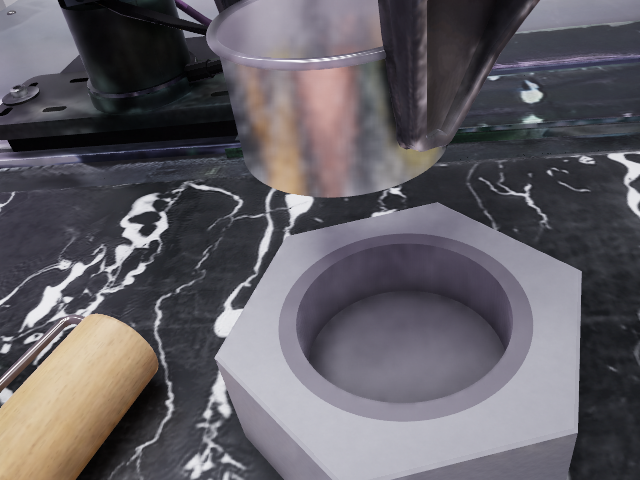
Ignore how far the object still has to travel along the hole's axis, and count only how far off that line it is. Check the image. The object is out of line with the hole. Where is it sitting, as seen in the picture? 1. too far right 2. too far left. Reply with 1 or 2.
2

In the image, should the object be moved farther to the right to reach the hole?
Yes

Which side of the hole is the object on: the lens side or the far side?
the far side

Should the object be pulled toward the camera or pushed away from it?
pulled

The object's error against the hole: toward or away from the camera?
Away
